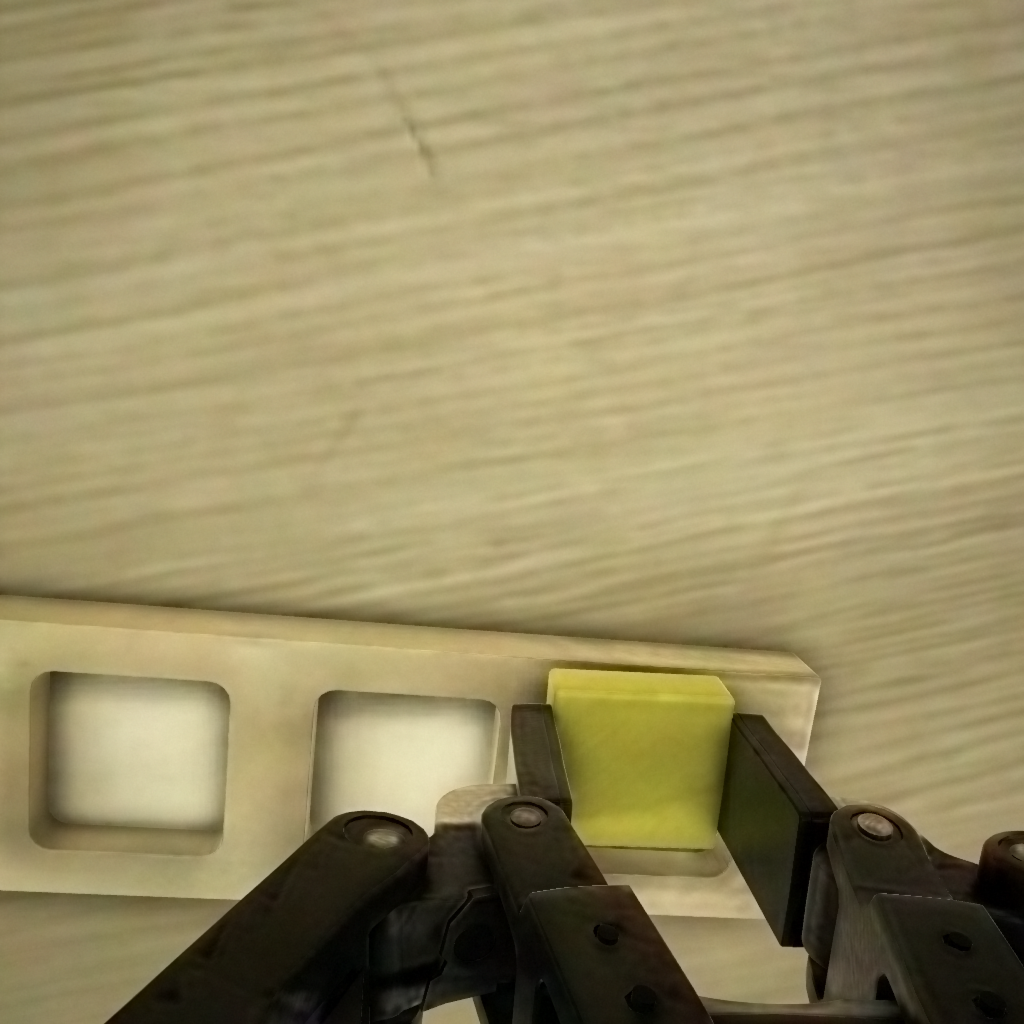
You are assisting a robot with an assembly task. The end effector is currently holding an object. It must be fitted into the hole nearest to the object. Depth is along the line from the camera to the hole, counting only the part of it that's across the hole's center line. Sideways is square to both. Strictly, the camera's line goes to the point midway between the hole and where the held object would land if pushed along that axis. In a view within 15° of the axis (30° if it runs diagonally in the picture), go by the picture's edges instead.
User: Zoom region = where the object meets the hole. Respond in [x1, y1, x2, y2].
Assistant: [230, 370, 840, 980]
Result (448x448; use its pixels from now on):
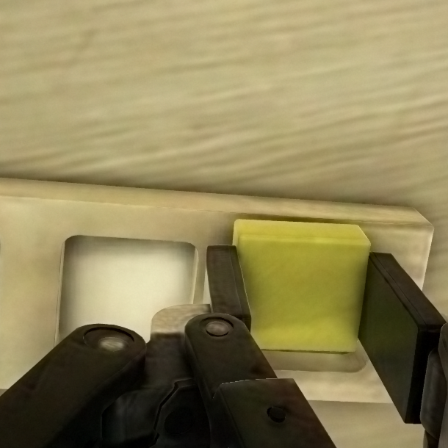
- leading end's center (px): [291, 274]
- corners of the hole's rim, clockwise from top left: [257, 245], [387, 254], [365, 374], [240, 368]
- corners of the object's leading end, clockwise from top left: [234, 217], [359, 223], [345, 329], [224, 325]
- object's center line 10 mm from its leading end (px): [298, 294]
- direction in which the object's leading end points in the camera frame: [-0.06, -0.21, 0.97]
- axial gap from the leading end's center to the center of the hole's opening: 8 mm
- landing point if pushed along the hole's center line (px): [284, 261]

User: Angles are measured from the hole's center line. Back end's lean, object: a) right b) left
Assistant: b

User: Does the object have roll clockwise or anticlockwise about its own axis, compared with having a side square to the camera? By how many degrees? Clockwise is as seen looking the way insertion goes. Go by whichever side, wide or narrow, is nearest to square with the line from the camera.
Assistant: clockwise, 26.1°

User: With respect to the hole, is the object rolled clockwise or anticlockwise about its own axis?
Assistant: anticlockwise

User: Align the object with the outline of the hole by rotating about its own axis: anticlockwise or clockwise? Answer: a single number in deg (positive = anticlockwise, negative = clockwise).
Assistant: -2.1

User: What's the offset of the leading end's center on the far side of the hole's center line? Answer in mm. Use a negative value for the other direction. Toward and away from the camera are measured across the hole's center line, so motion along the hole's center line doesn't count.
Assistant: -17

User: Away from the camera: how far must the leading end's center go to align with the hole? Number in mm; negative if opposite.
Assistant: 17

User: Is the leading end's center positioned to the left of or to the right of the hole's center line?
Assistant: left

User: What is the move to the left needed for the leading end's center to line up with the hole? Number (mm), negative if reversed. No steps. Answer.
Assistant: -1
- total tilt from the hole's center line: 1.9°
